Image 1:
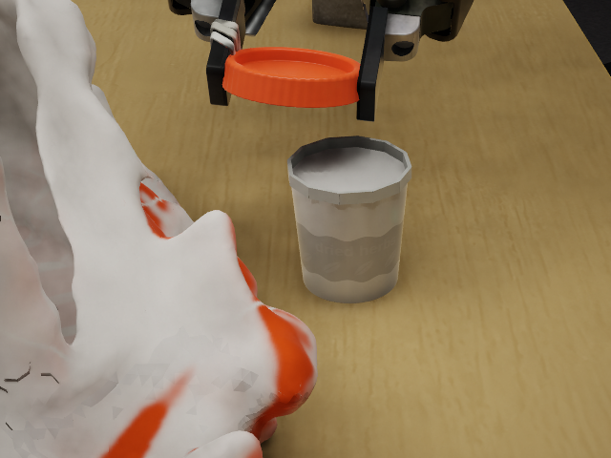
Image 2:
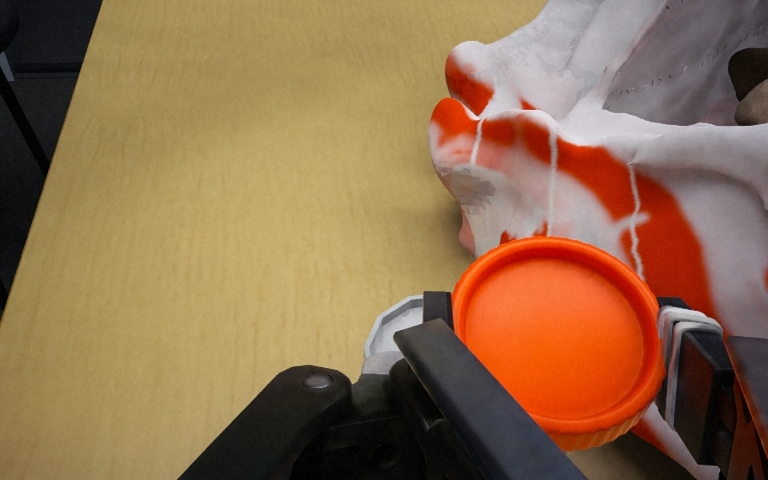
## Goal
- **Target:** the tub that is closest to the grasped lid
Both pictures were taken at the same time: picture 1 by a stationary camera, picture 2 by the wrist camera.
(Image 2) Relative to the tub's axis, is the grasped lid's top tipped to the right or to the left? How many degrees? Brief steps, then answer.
Leading end at [549, 344]
10 mm back along its center line: [556, 325]
If it were straight, that would be at [559, 318]
The difference has a component of 1.0 px to the left
At about 4.52 px/mm, that's 1.0 / 4.52 = 0.2 mm
Its top leans asin(0.2 / 10) = 1° that way, so its leading end points to the right
Final answer: 1° left
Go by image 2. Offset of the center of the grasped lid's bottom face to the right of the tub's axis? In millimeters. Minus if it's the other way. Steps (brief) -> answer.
Leading end at [549, 344], tub at [446, 354]
Gap along the axis ≈ 23.2 mm
Pushed straight on, it lands at [529, 397]
Its miss has a component of 91.2 px to the right
Scale that way ≈ 3.78 px/mm
Offset = 91.2 / 3.78 = 24.1 mm
Final answer: 24.1
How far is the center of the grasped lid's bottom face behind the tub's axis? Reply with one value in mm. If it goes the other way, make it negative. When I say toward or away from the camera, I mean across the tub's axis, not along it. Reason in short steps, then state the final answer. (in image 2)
Image 2: leading end at [549, 344], tub at [446, 354]
Image 1: leading end at [292, 89], tub at [348, 163]
Let g be the gap along the axis, d the offset away from image 2's camera, and s the offset to the right in image 2
s ≈ 24.1 mm
In image 2 it looks 7.9 mm out along the axis: 0.6 g + 0.8 d - 0.08 s = 7.9
In image 1 it looks 27.2 mm out along the axis: 0.89 g - 0.42 d + 0.19 s = 27.2
Solving: g = 23.1 mm, d = -5.0 mm
Final answer: -5.0
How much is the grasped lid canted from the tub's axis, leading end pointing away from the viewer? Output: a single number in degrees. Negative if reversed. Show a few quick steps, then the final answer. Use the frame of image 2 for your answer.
If it were straight, the grasped lid would be seen about 40° from end-on
It's seen about 28° from end-on
Its top leans 40 - 28 = 12° toward the viewer, so its leading end points away from the viewer
Final answer: 12
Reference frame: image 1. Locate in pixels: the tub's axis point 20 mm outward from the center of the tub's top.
[348, 113]
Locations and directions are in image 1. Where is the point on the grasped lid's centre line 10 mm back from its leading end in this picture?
[294, 62]
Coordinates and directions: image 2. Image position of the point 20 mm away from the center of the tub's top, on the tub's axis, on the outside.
[456, 308]
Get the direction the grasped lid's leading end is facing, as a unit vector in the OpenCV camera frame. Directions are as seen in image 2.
[0.03, 0.56, 0.83]
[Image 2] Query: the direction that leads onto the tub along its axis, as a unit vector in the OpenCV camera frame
[-0.06, 0.71, 0.71]
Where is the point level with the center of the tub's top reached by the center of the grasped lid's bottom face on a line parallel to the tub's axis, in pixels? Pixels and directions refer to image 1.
[295, 146]
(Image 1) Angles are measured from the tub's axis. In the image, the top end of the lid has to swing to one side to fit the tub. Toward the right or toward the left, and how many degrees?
Toward the left, 6°
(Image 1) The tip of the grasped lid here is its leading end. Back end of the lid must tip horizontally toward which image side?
Left
